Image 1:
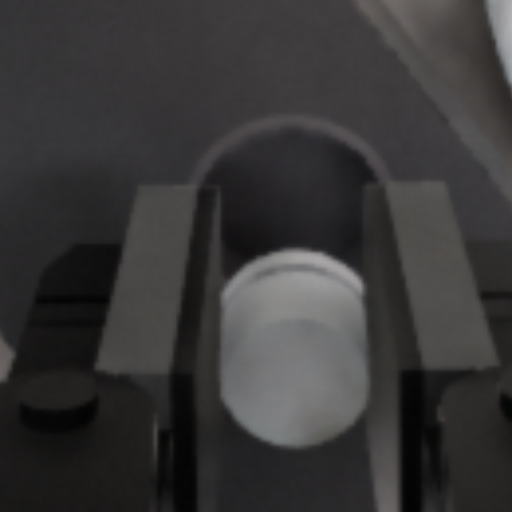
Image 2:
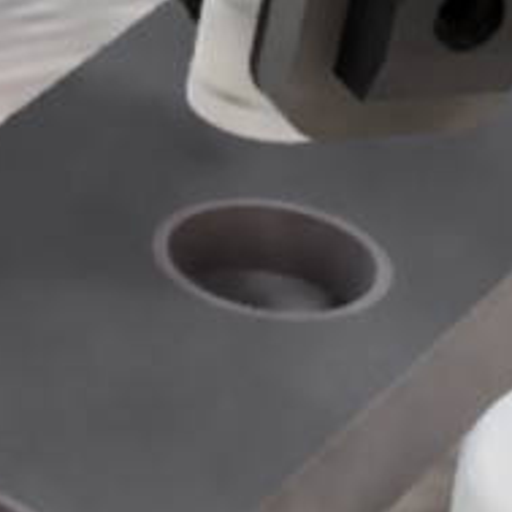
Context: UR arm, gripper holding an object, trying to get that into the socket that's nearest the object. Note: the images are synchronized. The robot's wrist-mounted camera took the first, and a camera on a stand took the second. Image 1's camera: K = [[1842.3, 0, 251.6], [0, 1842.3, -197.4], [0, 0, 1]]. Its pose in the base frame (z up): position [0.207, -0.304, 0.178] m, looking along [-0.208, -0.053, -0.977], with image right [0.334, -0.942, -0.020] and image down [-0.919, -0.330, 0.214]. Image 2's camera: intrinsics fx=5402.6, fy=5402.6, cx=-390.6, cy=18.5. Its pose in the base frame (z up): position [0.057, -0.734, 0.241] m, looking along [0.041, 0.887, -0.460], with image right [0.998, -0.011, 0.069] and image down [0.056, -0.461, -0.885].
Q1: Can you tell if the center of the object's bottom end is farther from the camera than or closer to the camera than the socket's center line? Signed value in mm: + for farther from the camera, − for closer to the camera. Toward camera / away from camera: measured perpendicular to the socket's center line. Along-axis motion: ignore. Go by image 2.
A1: -1.8

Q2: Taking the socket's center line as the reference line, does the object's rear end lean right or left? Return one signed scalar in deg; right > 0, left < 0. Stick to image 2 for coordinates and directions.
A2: -0.5
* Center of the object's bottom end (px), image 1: (295, 322)
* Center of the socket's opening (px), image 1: (290, 215)
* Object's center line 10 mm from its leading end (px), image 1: (295, 382)
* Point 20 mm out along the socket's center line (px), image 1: (290, 316)
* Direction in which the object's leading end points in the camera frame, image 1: [0.02, -0.22, 0.97]
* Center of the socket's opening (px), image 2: (272, 258)
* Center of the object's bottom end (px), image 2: (268, 101)
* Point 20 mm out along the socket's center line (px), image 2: (301, 53)
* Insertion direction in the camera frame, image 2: [-0.07, 0.89, 0.46]
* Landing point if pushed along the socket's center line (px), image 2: (245, 264)
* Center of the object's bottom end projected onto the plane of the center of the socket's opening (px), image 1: (294, 241)
